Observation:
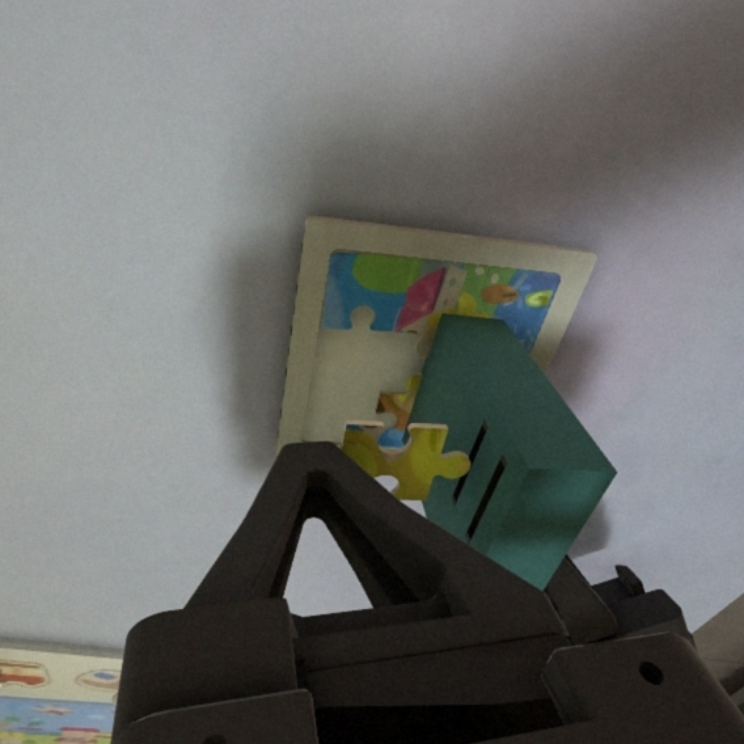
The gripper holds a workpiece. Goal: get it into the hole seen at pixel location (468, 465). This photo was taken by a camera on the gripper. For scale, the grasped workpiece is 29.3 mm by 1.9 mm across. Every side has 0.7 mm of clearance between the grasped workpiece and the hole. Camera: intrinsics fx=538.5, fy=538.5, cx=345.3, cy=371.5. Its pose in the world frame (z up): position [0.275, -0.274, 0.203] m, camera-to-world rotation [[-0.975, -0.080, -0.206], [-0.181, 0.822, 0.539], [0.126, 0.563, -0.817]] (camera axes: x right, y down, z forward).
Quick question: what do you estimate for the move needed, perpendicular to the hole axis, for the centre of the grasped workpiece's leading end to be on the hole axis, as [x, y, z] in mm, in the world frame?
[0.0, 5.6, -6.3]
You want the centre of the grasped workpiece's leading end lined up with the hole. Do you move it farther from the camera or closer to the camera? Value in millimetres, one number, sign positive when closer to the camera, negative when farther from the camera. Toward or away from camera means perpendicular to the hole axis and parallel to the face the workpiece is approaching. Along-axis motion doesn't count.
-8.4
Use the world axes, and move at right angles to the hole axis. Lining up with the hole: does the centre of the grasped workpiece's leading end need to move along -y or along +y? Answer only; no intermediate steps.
+y
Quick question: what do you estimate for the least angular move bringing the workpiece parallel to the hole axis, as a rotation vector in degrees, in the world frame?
[0, -2, -3]
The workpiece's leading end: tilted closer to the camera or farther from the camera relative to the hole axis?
closer
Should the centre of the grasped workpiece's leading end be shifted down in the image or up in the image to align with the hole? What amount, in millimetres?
up, 0.1 mm
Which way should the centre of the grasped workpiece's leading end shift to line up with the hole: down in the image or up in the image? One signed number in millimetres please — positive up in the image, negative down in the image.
0.1
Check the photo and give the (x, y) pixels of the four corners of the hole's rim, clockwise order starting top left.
(482, 424), (486, 431), (456, 502), (453, 494)
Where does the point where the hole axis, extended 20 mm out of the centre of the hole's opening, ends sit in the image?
(408, 462)
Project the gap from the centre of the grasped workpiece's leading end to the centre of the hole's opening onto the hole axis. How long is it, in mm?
3.8 mm
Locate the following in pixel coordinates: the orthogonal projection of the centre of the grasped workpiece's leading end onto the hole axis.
(457, 464)
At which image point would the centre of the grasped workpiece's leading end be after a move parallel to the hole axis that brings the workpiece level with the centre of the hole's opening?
(480, 466)
